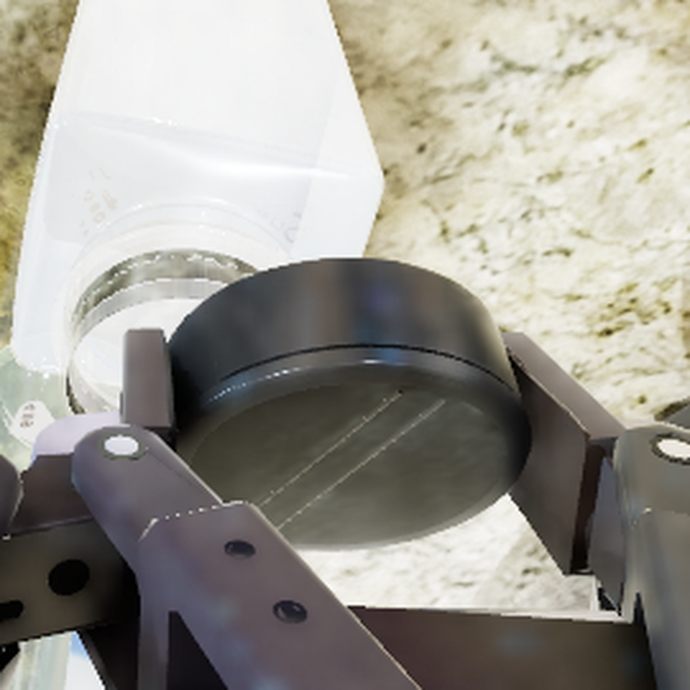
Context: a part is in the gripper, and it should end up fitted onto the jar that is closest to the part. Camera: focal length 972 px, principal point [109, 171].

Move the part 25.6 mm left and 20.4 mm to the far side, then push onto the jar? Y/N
No. Tilt the part's rear end 12° to the near side, pivoting on its leading end. Then make that move, and slide it straight on.
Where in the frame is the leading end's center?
[326, 365]
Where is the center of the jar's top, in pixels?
[183, 391]
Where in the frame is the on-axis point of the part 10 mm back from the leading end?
[335, 418]
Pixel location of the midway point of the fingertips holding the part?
[317, 373]
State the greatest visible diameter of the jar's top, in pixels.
252
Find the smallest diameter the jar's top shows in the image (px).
186
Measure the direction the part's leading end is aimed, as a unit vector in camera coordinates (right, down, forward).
[0.02, -0.69, 0.73]
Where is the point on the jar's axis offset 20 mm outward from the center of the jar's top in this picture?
[182, 472]
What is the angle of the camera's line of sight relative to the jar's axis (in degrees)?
44
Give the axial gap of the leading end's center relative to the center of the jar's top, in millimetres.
16.6
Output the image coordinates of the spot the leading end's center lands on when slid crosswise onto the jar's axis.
[182, 457]
